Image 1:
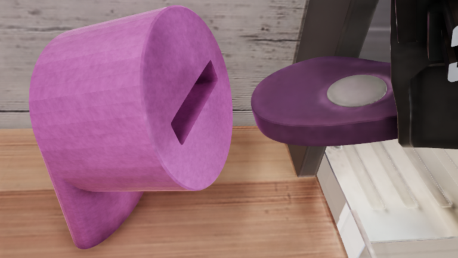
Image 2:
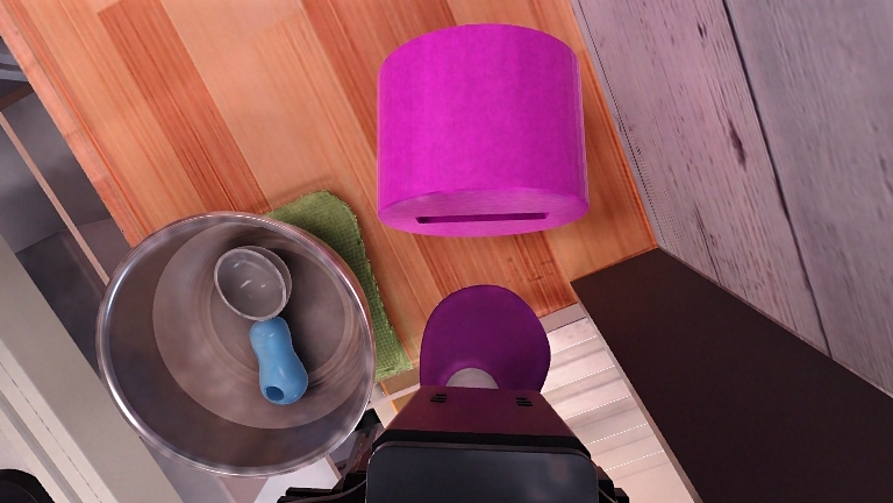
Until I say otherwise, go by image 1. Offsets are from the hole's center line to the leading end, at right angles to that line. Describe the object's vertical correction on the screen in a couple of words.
Move it up
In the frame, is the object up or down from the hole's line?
It's down from the line in the frame.
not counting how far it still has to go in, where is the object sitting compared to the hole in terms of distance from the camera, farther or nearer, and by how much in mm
farther, 2.6 mm
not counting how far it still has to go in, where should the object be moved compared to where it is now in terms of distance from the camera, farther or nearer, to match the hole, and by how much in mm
nearer, 2.6 mm
